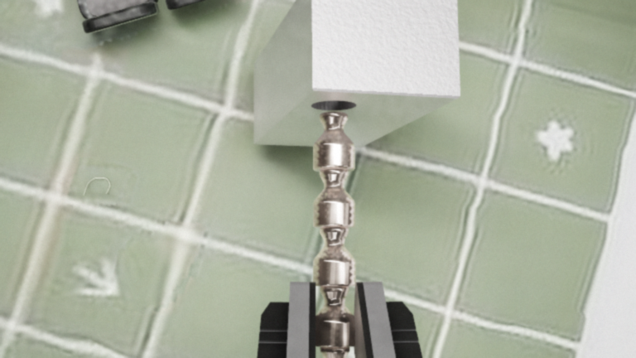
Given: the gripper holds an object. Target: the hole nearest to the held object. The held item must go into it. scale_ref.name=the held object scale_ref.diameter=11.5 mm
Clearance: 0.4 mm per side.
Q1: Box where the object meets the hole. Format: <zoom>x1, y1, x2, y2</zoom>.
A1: <zoom>250, 50, 450, 250</zoom>
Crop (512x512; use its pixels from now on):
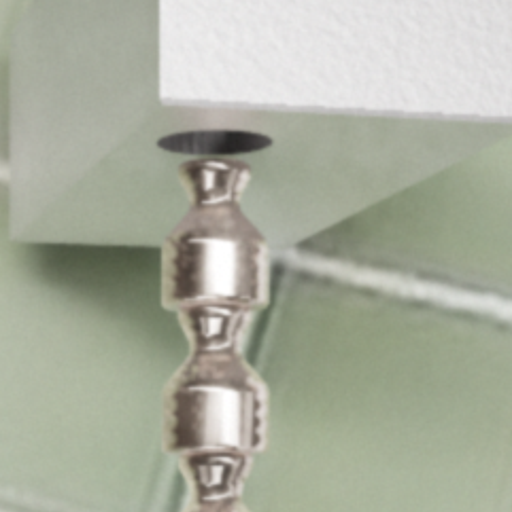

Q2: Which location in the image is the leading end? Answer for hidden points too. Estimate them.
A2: (214, 164)

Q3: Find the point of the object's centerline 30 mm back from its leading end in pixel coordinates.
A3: (215, 439)

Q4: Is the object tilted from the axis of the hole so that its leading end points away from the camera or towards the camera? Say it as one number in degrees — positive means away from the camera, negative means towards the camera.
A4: 0.5

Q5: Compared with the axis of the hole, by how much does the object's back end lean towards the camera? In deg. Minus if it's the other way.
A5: 0.5

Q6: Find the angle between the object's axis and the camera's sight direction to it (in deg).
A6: 77.7 deg

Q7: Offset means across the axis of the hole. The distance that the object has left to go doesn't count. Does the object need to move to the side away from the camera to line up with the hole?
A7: No

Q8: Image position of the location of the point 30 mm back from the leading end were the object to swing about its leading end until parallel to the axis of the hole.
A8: (217, 439)

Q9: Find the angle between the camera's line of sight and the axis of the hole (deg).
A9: 77.6 deg

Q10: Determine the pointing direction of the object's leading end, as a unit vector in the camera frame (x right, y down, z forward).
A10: [0.00, -0.99, 0.13]

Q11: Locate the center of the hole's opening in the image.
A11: (214, 142)

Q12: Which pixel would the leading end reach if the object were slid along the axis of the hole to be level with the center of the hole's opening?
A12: (214, 151)
